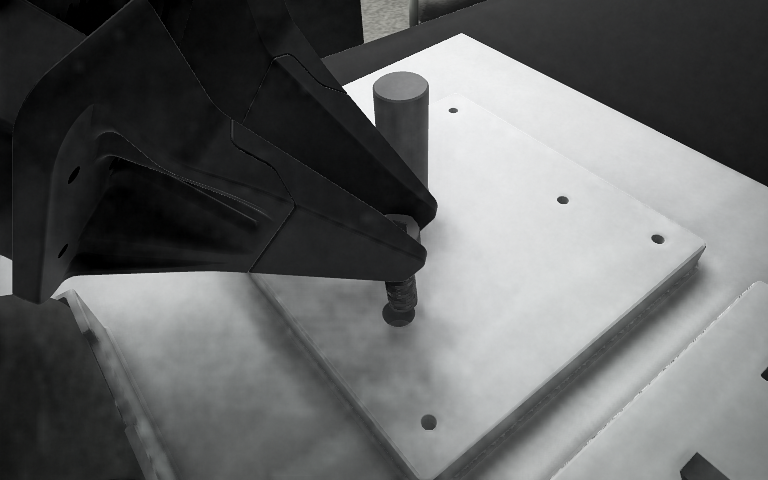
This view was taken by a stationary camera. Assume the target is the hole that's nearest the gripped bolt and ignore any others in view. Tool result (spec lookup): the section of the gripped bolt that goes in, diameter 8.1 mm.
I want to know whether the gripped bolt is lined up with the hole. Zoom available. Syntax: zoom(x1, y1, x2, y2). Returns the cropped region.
zoom(370, 250, 470, 350)
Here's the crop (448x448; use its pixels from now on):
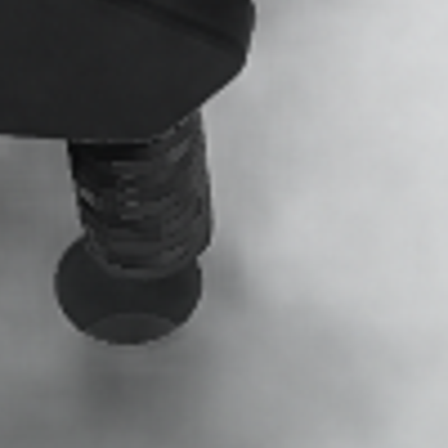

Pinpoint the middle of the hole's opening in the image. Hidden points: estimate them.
(128, 281)

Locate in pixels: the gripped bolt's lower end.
(148, 230)

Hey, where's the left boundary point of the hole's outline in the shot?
(55, 284)

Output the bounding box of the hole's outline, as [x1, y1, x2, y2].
[56, 222, 200, 342]

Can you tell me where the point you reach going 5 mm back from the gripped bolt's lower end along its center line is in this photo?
(141, 181)

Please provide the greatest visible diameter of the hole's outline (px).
145 px

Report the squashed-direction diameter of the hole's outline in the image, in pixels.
119 px

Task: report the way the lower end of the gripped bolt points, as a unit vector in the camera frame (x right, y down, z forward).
[0.11, 0.68, 0.73]

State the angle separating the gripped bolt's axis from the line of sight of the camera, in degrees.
36.6 degrees

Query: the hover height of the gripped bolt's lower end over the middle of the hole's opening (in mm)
0.9 mm

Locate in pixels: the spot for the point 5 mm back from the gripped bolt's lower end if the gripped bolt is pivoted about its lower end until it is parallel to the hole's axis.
(146, 181)

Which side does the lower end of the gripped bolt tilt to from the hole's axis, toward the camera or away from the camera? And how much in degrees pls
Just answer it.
Toward, 0.6 degrees

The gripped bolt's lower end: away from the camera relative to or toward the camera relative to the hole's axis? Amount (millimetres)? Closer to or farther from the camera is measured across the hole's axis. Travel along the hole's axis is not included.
Away, 3.1 mm

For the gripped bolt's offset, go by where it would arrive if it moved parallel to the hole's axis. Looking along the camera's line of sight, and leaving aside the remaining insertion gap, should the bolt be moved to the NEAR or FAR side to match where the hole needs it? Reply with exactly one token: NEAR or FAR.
NEAR

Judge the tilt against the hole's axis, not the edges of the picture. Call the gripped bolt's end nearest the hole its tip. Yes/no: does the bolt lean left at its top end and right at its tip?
yes
